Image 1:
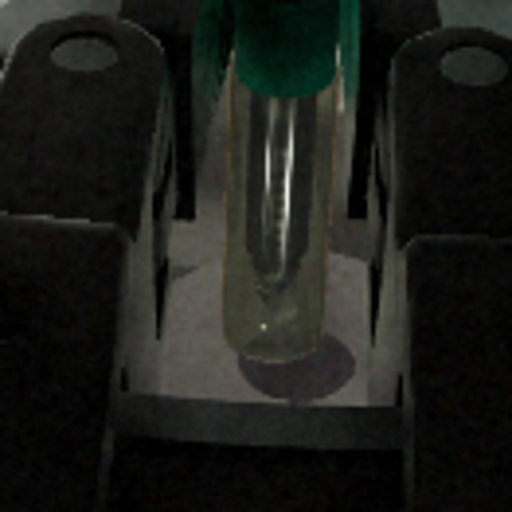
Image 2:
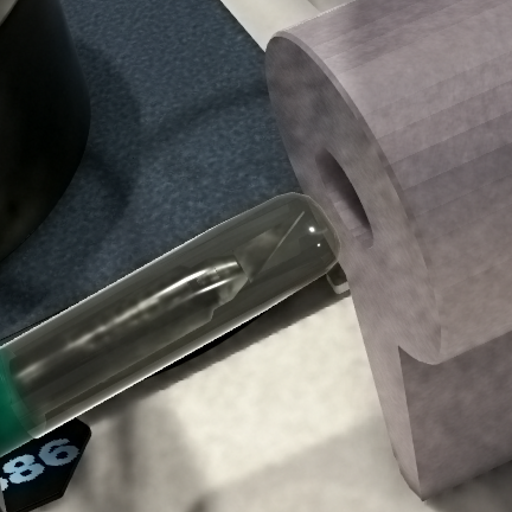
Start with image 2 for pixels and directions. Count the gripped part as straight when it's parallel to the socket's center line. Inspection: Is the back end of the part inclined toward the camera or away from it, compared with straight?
The back end is inclined 5.9° away from the camera.
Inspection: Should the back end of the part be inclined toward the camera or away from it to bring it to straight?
The back end should be inclined 5.9° toward the camera.
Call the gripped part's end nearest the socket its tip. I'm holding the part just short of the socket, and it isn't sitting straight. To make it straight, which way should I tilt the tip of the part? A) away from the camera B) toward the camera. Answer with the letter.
A
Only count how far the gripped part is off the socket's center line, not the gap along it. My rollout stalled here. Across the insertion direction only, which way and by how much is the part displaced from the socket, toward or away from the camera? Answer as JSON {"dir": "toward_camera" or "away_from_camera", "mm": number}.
{"dir": "toward_camera", "mm": 3.4}
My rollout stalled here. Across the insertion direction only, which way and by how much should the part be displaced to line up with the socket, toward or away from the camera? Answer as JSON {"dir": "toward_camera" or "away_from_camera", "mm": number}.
{"dir": "away_from_camera", "mm": 3.4}
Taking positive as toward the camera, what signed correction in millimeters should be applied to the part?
-3.4 mm
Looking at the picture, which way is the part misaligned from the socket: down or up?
Down
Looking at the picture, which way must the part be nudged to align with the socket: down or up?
Up
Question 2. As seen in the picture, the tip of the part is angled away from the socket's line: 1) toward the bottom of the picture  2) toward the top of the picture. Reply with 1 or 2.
2
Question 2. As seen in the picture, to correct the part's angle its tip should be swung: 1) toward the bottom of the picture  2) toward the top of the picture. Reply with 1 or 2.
1
